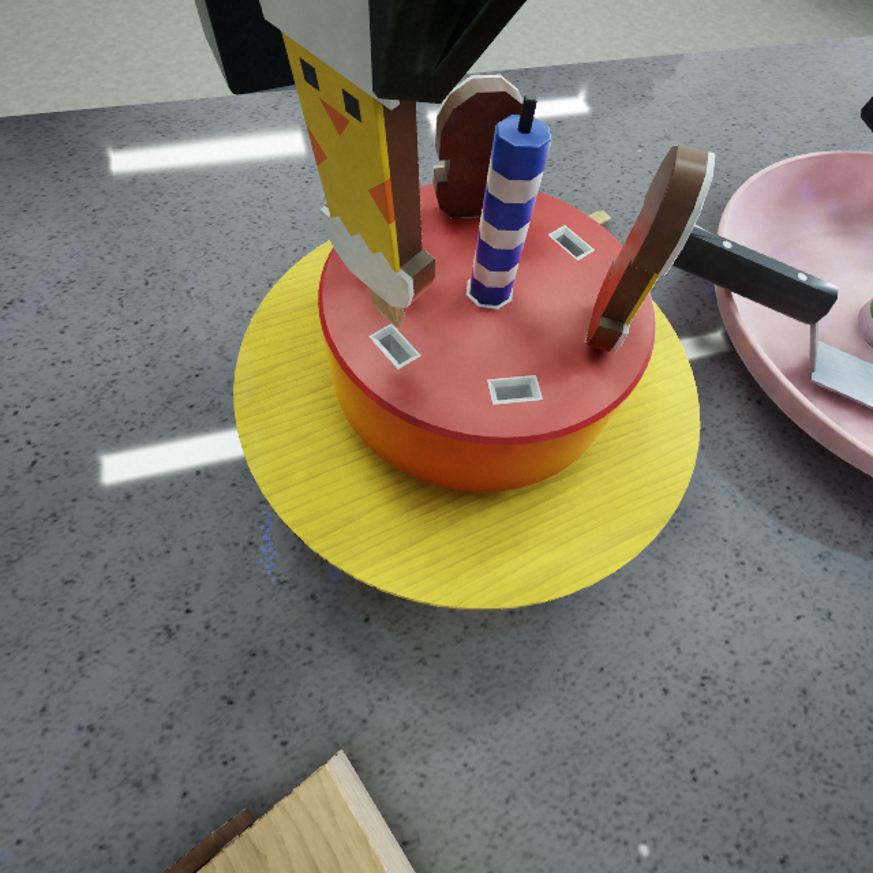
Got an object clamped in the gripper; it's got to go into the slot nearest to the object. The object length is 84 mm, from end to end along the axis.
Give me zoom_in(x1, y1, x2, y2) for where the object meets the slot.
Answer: zoom_in(260, 190, 510, 440)
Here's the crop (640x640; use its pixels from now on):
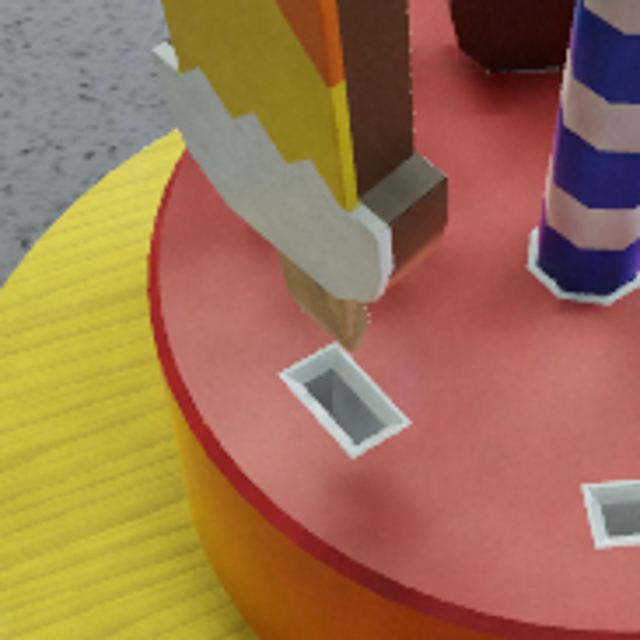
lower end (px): [330, 328]
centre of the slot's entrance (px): [344, 398]
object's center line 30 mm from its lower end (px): [296, 112]
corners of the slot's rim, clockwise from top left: [291, 376], [333, 352], [397, 421], [355, 447]
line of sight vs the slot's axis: 37 degrees
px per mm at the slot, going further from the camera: 7.3
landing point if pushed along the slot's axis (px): [333, 417]
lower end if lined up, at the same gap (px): [343, 308]
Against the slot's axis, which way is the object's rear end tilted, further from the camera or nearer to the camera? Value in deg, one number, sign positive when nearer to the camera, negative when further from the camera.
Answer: +6
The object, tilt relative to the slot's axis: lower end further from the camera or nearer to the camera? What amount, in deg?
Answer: further, 6 degrees
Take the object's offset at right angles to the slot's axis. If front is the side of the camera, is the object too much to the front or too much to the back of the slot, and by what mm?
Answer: Too much to the front, 3 mm.
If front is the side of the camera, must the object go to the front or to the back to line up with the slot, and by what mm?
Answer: To the back, 3 mm.
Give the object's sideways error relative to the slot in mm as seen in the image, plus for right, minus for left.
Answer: -1 mm
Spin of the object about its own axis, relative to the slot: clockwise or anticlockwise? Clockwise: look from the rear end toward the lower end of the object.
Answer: anticlockwise
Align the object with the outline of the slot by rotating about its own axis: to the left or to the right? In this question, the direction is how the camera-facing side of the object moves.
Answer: left
